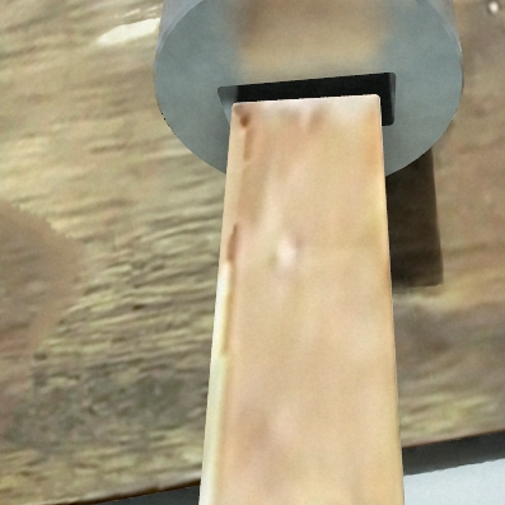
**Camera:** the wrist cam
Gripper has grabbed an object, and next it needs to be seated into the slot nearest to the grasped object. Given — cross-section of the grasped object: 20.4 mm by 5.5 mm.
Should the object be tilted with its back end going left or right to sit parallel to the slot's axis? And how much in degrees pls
Right, 1°
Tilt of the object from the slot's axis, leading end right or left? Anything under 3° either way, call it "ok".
ok
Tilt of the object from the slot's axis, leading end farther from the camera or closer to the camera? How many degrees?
Closer, 1°
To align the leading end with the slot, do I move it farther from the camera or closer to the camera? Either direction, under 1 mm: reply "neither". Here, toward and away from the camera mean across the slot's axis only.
Farther
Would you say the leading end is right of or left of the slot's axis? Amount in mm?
Left, 0.3 mm
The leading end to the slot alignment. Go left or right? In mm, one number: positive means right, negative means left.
0.3
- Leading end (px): x=306, y=110
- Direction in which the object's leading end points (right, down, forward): [0.00, -0.91, 0.42]
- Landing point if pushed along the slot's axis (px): x=306, y=83
